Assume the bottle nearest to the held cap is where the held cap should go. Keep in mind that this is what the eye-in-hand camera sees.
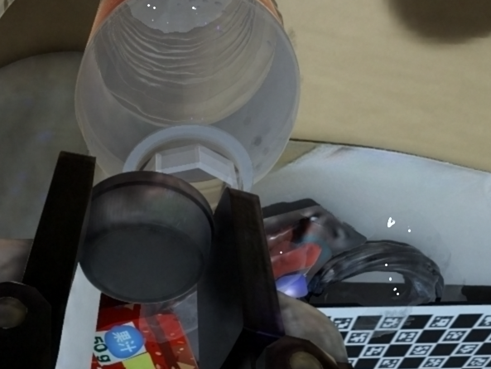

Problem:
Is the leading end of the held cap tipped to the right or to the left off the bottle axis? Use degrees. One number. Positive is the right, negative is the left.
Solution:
1

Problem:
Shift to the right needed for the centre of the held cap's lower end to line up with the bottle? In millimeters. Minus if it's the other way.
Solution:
9.4

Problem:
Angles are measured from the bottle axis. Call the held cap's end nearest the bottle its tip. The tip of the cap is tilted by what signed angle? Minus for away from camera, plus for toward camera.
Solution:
+3°

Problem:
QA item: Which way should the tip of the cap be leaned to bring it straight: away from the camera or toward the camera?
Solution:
The tip should be leaned 3° away from the camera.

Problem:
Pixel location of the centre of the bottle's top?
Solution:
[187, 207]

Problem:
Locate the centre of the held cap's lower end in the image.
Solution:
[145, 225]

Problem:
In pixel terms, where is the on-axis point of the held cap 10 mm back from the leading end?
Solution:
[142, 260]

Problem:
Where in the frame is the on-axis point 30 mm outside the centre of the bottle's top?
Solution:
[193, 314]

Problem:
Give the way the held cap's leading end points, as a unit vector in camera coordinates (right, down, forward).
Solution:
[0.07, -0.70, 0.71]

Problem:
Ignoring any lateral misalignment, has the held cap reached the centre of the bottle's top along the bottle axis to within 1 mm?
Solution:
no

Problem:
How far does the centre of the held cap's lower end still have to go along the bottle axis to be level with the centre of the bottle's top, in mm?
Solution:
6.5 mm

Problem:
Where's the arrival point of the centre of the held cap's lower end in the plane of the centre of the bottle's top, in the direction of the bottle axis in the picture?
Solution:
[146, 206]
